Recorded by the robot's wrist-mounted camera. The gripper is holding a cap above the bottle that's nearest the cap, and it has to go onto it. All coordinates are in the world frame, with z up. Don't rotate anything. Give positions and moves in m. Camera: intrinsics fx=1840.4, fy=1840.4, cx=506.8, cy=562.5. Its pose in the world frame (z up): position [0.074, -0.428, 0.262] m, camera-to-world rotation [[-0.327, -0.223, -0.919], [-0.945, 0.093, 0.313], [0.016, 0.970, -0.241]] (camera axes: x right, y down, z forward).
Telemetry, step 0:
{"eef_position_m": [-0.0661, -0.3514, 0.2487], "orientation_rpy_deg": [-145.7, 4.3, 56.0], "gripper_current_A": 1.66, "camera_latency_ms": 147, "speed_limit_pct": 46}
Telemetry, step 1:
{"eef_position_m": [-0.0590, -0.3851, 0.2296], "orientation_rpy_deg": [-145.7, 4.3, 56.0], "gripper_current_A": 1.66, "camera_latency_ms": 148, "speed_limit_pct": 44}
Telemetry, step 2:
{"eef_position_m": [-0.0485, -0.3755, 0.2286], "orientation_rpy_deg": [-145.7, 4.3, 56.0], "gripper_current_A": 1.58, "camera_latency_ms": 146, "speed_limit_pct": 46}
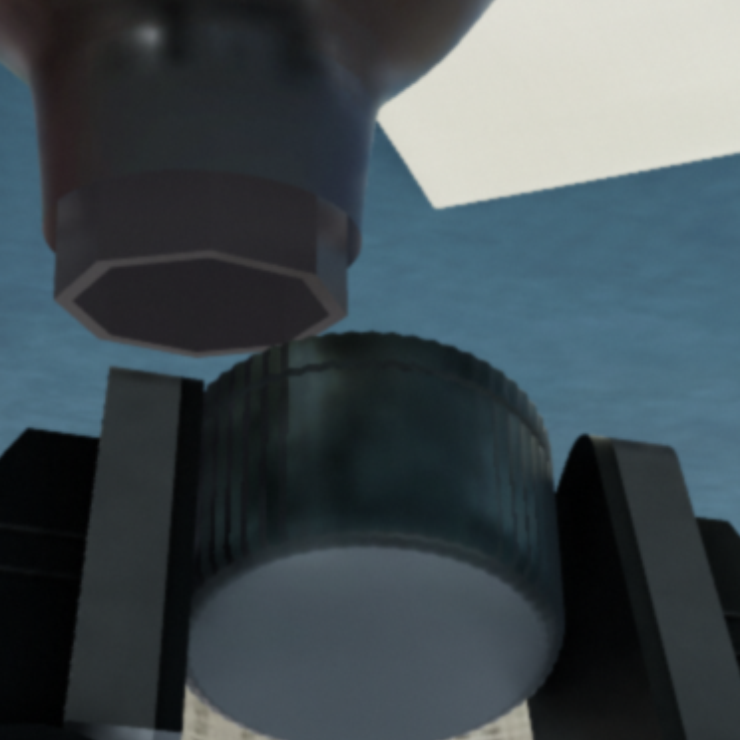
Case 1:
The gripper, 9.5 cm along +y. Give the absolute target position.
[-0.0485, -0.2805, 0.2286]
